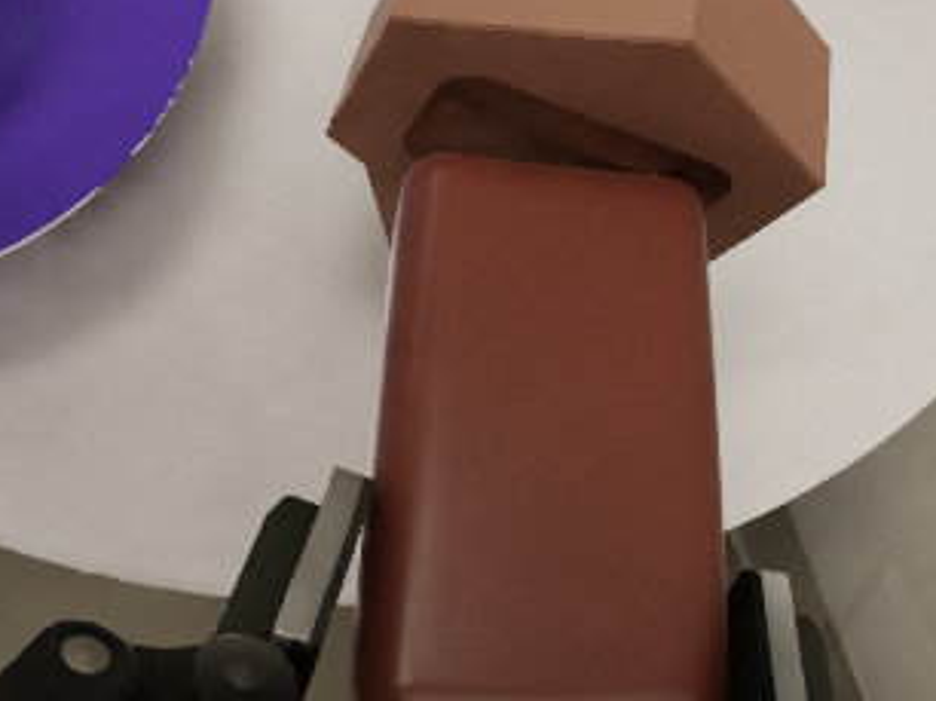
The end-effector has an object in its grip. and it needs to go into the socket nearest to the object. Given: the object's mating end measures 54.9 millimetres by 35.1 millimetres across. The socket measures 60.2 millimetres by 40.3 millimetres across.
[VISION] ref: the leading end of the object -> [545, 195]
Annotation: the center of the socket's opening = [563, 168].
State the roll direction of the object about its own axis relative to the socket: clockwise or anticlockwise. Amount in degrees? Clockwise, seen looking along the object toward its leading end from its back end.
12.0° anticlockwise

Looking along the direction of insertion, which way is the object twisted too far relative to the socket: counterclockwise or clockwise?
counterclockwise

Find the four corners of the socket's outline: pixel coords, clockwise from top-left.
[454, 62], [750, 178], [650, 249], [391, 152]

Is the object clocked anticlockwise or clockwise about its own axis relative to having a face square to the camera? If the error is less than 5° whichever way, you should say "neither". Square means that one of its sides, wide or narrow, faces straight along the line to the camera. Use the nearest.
Clockwise

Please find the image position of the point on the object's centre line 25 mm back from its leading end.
[542, 316]

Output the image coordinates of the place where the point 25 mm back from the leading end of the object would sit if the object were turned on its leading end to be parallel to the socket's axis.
[517, 314]

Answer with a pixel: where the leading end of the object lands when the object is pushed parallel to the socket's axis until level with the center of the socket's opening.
[553, 161]

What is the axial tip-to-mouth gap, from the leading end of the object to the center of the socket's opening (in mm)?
8

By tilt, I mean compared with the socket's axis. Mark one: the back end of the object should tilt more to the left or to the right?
left

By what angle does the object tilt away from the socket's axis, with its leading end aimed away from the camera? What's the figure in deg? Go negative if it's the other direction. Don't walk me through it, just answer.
1.2

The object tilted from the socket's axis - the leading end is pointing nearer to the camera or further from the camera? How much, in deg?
1.2° further
